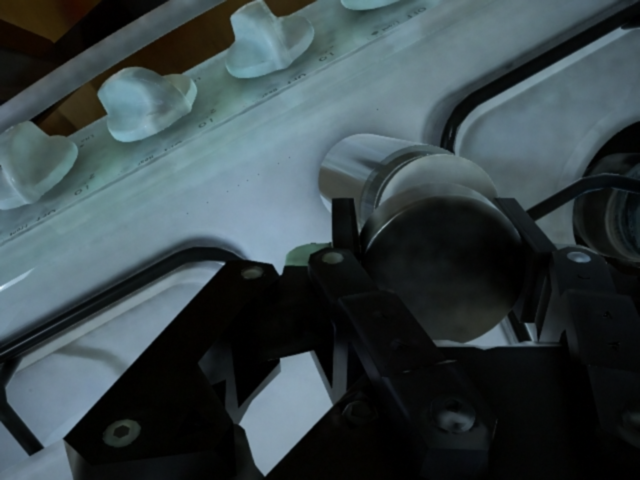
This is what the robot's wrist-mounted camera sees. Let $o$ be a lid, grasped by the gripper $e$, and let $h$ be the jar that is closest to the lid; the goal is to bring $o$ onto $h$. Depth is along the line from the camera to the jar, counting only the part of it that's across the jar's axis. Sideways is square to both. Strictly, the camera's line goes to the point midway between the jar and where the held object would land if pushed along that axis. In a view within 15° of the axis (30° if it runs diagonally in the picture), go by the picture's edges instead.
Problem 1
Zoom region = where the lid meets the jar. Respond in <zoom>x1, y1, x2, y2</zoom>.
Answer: <zoom>320, 70, 630, 380</zoom>
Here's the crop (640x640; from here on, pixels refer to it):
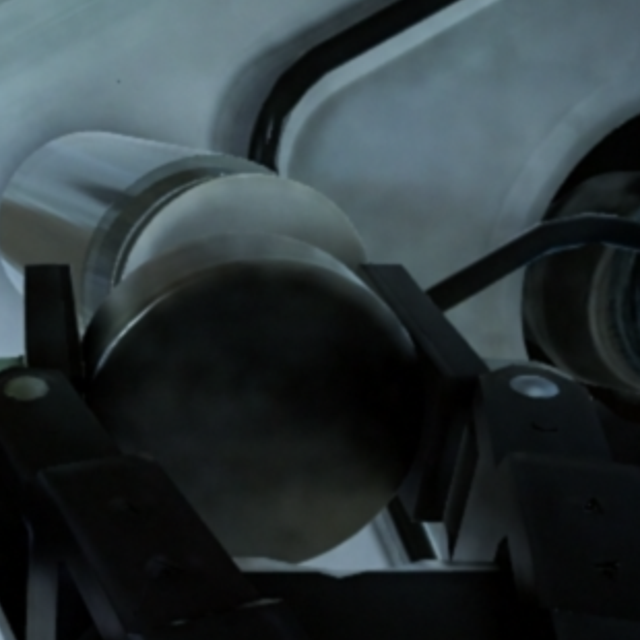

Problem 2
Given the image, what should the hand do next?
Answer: Swing the lid's tail end 11 degrees toward the top of the picture and 5 degrees away from the viewer, pivoting on its leading end. Move the lid 10.7 mm toward the top of the picture and 4.1 mm away from the viewer. Then guide it straight on.
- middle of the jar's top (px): [254, 310]
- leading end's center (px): [230, 384]
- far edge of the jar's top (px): [353, 370]
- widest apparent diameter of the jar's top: 266 px
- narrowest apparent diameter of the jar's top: 237 px
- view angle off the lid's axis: 26 degrees
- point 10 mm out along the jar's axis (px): [283, 325]
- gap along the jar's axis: 13.9 mm
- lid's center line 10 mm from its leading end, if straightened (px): [260, 405]
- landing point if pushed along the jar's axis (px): [194, 359]
